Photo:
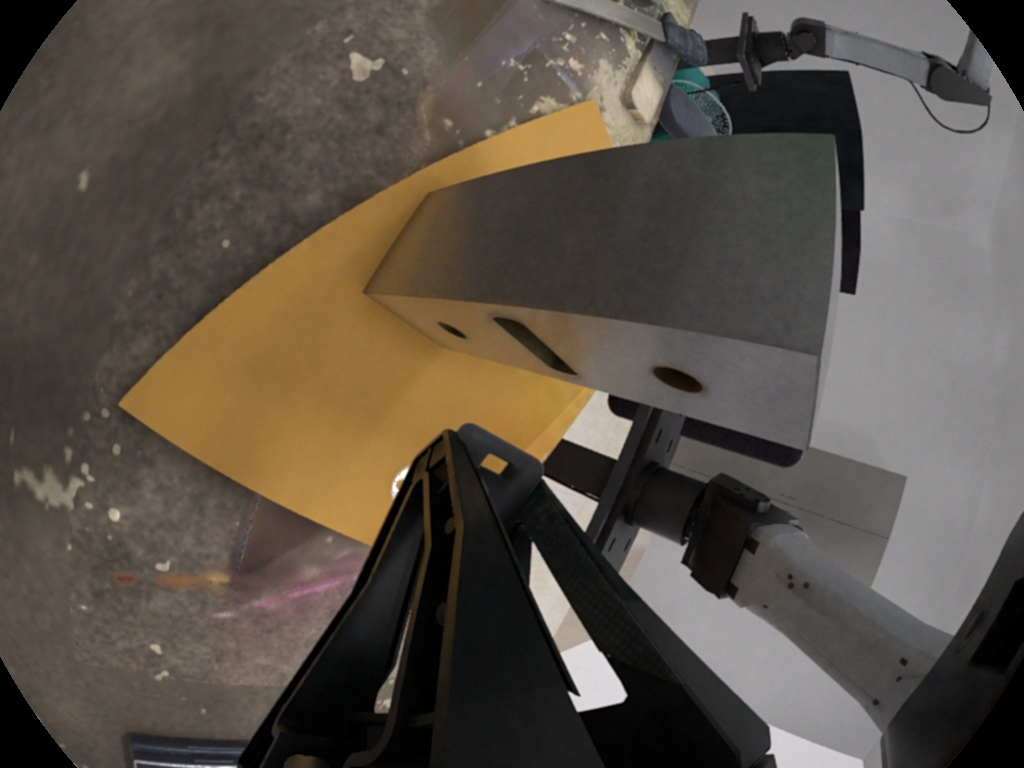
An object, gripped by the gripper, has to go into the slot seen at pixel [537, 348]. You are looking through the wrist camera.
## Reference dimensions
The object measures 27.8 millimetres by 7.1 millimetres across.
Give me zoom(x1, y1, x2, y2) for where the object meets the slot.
zoom(350, 190, 710, 550)
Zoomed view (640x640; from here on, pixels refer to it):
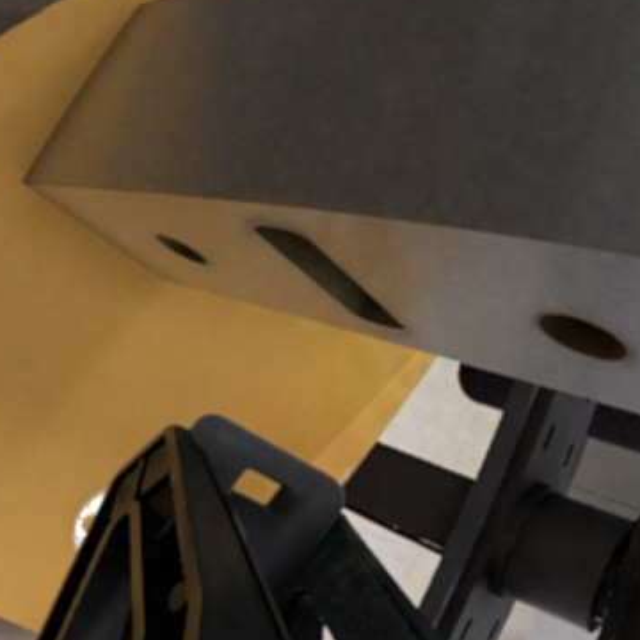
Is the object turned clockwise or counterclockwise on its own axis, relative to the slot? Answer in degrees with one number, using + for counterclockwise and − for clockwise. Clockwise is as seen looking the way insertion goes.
14.1
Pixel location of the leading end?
(284, 451)
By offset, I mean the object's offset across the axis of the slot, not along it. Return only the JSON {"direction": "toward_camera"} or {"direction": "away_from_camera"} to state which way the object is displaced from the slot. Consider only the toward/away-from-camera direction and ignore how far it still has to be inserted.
{"direction": "toward_camera"}
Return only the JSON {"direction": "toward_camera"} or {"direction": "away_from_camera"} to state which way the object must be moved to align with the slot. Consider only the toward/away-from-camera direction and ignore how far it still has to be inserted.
{"direction": "away_from_camera"}
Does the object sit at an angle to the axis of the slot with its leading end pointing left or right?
Right
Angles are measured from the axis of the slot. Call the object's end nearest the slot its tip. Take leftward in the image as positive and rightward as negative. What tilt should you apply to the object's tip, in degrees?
10.1°
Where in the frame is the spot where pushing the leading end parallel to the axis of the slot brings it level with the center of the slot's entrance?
(376, 263)
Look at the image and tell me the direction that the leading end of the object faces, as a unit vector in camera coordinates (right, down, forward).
[0.59, -0.80, -0.09]
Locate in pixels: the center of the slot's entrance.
(333, 281)
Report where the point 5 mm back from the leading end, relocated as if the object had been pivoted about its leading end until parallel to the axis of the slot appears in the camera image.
(267, 486)
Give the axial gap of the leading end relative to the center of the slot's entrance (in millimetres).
27.5 mm
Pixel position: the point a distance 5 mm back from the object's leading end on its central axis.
(261, 481)
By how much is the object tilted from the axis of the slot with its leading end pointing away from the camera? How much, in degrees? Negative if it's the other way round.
-13.8
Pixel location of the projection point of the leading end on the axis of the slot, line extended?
(254, 439)
